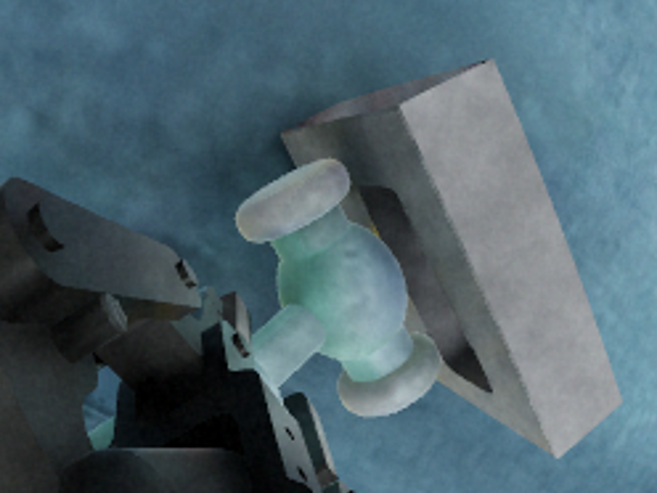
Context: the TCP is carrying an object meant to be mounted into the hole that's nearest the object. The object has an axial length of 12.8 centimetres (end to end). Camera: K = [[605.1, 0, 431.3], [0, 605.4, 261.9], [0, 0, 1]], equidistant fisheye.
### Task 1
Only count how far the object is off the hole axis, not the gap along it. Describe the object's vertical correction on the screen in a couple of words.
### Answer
Move it down
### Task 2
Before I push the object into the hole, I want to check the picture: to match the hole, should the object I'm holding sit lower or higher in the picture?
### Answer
lower
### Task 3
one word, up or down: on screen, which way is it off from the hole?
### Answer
up
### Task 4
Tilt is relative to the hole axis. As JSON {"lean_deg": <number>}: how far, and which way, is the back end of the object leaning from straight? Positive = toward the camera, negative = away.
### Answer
{"lean_deg": 23}
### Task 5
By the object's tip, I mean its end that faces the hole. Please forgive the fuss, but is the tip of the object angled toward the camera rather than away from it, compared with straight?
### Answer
No
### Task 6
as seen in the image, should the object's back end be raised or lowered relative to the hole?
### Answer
it should be raised.
